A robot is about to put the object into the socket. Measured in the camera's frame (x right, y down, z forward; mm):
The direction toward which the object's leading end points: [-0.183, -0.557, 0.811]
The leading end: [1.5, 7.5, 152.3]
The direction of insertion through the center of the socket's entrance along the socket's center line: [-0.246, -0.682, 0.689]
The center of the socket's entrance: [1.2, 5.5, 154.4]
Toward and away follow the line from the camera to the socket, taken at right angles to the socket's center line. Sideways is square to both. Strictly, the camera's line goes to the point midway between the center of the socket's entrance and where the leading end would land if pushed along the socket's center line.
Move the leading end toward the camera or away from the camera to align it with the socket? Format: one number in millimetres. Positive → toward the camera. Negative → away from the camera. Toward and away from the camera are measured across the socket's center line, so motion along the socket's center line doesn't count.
-0.1

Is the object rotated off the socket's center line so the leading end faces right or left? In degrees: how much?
right, 1.1°

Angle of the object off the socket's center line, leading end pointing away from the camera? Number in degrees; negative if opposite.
10.6

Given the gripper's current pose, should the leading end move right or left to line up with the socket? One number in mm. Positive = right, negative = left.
0.4
